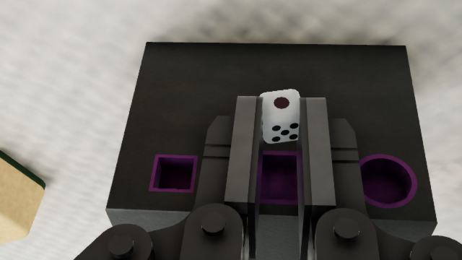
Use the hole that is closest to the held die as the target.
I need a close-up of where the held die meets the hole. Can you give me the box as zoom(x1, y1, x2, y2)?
zoom(190, 70, 350, 230)
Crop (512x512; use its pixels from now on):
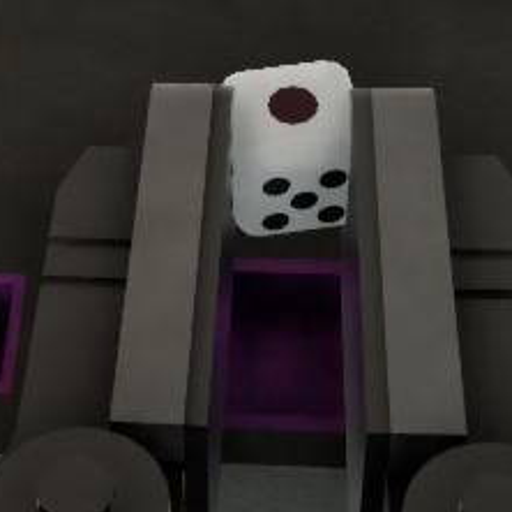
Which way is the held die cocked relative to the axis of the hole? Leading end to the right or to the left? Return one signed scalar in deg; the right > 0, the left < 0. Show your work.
Leading end at [290, 189]
10 mm back along its center line: [292, 115]
If it were straight, that would be at [293, 114]
The difference has a component of 0.6 px to the left
At about 12.16 px/mm, that's 0.6 / 12.16 = 0.0 mm
Its tail end leans asin(0.0 / 10) = 0° that way
Answer: 0
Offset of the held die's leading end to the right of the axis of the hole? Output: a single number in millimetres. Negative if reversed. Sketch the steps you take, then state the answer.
Leading end at [290, 189], hole at [279, 341]
Gap along the axis ≈ 15.6 mm
Pushed straight in, it lands at [286, 293]
Its miss has a component of 5.6 px to the right
Scale that way ≈ 10.79 px/mm
Offset = 5.6 / 10.79 = 0.5 mm
Answer: 0.5
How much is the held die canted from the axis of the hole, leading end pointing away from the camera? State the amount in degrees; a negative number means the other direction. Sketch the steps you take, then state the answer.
If it were straight, the held die would be seen about 38° from end-on
It's seen about 38° from end-on
Its tail end leans 38 - 38 = 0°
Answer: 0
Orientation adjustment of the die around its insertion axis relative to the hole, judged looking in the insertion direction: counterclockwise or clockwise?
clockwise
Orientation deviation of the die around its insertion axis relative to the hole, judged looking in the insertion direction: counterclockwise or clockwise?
counterclockwise
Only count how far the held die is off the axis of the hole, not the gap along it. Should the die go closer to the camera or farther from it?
Closer
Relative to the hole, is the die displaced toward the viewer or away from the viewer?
Away from the viewer
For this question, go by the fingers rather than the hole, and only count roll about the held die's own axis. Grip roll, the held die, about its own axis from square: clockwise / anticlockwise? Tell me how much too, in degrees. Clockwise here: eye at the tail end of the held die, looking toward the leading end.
11° anticlockwise
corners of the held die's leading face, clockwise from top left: [218, 150], [339, 134], [365, 230], [238, 248]
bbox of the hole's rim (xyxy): [190, 269, 365, 418]
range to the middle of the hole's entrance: 16.3 cm
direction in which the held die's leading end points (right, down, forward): [0.05, 0.61, 0.79]
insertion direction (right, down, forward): [0.05, 0.62, 0.78]
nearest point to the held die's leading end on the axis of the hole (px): [282, 239]
